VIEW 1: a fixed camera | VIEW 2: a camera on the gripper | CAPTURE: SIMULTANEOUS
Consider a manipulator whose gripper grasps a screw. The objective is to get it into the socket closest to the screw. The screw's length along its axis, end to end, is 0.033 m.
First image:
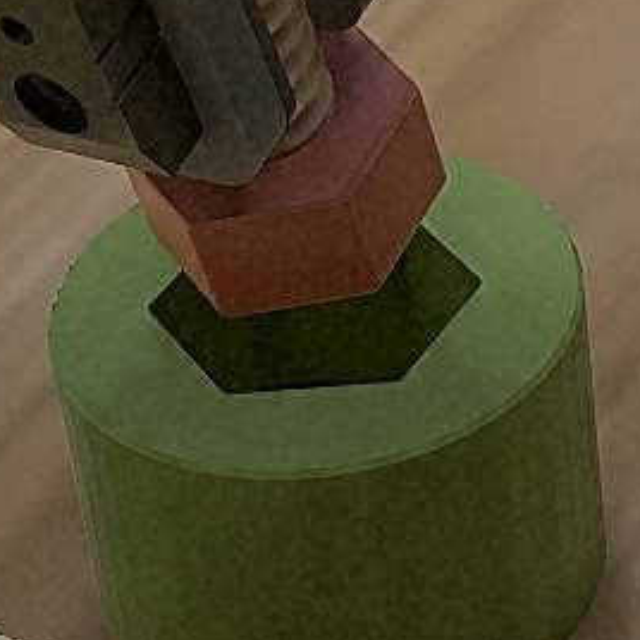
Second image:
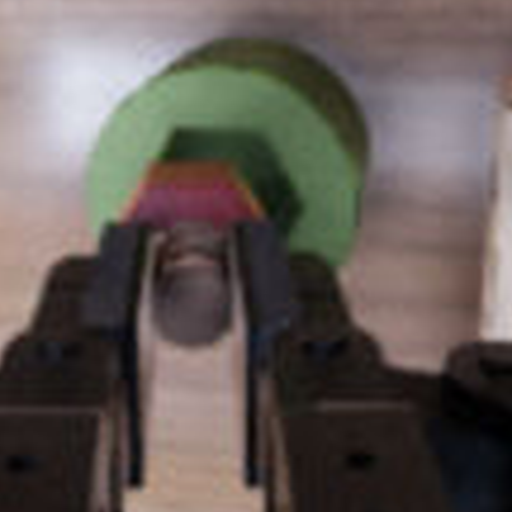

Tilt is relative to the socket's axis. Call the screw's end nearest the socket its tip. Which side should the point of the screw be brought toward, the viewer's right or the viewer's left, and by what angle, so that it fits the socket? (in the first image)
The viewer's left, 8°

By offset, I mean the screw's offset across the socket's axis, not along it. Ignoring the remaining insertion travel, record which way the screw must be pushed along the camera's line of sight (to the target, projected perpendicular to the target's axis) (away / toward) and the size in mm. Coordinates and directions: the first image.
Toward, 4.0 mm

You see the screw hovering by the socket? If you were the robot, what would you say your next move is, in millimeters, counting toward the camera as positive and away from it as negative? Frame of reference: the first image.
+4.0 mm

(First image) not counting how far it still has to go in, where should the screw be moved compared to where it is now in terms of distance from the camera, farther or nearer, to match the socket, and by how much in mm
nearer, 4.0 mm

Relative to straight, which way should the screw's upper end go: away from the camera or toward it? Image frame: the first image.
Its upper end should go away from the camera.

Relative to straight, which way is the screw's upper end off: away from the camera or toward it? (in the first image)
Its upper end is off toward the camera.

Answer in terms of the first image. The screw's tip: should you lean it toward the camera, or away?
toward
